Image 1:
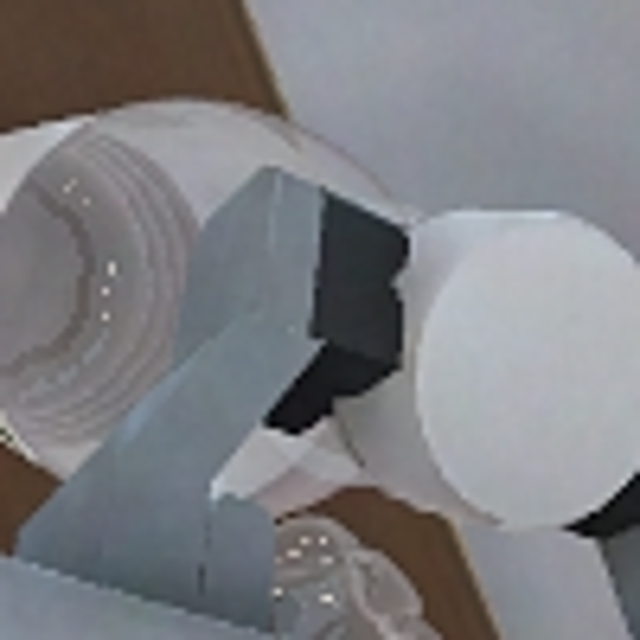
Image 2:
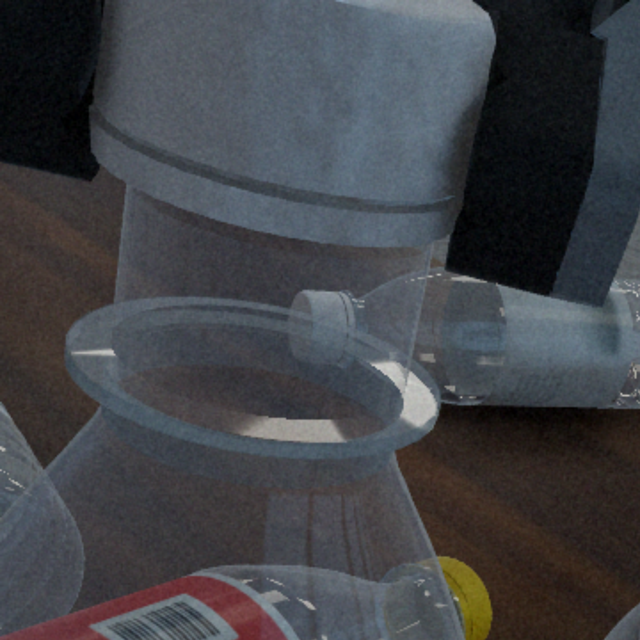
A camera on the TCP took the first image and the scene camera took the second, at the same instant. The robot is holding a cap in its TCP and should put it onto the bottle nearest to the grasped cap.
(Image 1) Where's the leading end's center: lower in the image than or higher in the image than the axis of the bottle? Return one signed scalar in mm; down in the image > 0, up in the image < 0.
+0.4
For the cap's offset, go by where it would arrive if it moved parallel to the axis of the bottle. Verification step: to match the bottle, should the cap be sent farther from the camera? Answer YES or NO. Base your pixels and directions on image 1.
NO
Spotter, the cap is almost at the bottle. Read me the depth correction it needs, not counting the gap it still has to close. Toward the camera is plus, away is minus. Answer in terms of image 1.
+0.7 mm
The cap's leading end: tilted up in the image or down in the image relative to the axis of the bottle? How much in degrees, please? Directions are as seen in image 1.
1° down
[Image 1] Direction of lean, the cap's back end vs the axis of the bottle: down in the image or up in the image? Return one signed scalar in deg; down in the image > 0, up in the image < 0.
-1
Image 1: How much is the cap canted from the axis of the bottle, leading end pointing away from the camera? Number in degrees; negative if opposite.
0
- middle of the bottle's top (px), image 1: (372, 343)
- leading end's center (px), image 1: (451, 361)
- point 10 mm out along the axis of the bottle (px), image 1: (415, 351)
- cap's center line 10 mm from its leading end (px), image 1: (504, 368)
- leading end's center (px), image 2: (282, 181)
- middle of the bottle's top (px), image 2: (263, 358)
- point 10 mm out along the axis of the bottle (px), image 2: (279, 255)
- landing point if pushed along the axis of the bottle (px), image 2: (255, 355)
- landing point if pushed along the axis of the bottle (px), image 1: (377, 348)
